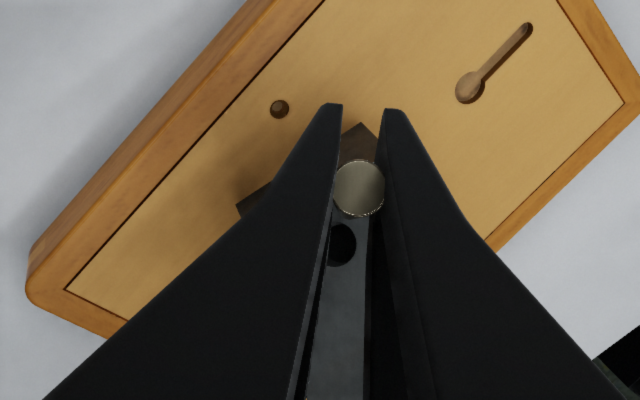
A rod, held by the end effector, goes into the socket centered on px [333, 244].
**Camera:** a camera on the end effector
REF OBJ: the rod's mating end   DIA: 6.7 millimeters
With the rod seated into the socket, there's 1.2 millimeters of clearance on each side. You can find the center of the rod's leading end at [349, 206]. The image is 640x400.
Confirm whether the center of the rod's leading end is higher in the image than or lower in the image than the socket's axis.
higher

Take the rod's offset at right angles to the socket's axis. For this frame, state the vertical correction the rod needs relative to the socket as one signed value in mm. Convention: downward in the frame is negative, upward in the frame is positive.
-7.3 mm

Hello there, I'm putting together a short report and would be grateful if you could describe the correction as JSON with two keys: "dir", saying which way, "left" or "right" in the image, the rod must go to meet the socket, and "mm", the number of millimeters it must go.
{"dir": "left", "mm": 3.4}

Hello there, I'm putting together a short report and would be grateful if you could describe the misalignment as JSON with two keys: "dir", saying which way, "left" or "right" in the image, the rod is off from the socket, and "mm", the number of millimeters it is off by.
{"dir": "right", "mm": 3.4}

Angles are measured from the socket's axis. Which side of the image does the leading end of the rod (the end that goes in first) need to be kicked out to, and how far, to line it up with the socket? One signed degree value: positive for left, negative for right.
-5°
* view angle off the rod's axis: 4 degrees
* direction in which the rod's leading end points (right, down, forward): [0.02, 0.07, 1.00]
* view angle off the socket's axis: 5 degrees

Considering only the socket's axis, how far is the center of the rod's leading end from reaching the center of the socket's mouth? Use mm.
Unclear when looking along the axis: probably 0 to 10 mm. A look from the side would settle it.
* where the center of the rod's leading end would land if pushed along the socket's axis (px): [350, 207]
